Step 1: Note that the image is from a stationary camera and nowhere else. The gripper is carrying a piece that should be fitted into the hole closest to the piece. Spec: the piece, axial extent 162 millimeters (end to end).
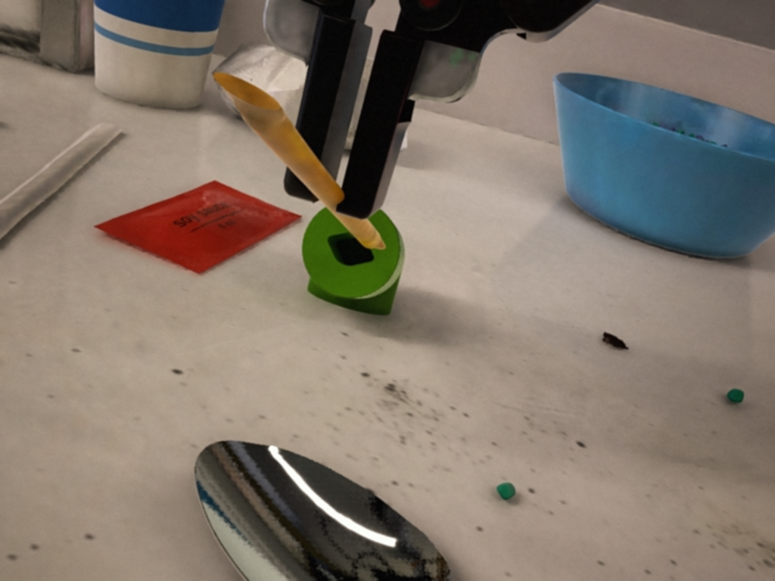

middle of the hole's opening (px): (350, 248)
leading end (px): (372, 241)
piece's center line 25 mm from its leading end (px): (364, 231)
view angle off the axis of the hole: 8°
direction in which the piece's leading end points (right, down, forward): [0.08, 0.05, 1.00]
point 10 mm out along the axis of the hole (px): (346, 246)
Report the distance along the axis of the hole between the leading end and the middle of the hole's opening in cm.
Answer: Can't tell exactly from nearly end-on: about 0.00 to 2.30 cm. A side view would help.
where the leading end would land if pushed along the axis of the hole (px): (376, 244)
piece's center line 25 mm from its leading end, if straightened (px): (364, 234)
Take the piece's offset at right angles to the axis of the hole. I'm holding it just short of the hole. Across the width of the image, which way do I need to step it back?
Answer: To the left.
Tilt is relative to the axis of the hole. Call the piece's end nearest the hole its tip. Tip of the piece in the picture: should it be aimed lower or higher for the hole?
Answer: higher
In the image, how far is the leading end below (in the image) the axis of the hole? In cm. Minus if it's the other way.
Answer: -0.13
